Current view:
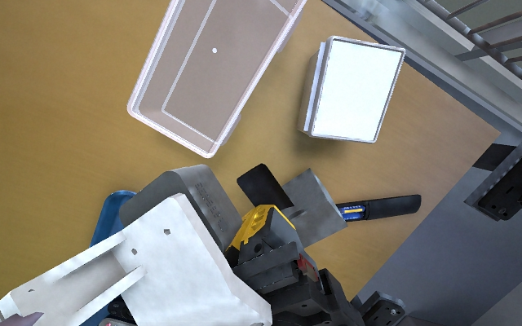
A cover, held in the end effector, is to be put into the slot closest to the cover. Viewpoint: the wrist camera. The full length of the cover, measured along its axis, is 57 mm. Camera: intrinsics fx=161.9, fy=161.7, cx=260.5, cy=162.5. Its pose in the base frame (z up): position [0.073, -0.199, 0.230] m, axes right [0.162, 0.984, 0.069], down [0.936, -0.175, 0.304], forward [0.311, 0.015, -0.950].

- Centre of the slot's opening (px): (293, 215)
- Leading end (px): (279, 212)
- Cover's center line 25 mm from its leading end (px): (266, 194)
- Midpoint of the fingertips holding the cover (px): (259, 209)
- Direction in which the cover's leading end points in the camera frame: [0.57, 0.80, 0.18]
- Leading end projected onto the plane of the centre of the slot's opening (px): (287, 220)
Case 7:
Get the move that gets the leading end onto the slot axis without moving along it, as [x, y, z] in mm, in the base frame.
[-4.3, 7.3, -1.6]
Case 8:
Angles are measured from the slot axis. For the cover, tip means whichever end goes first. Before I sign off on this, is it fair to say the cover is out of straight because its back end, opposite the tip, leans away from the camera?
Yes
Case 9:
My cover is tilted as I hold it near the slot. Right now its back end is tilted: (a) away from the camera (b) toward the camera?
a
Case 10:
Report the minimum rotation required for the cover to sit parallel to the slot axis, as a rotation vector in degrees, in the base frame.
[-3, 5, 5]
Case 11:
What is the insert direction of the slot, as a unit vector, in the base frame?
[0.86, 0.51, 0.00]
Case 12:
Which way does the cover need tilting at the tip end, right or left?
Right
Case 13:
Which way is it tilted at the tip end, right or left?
left
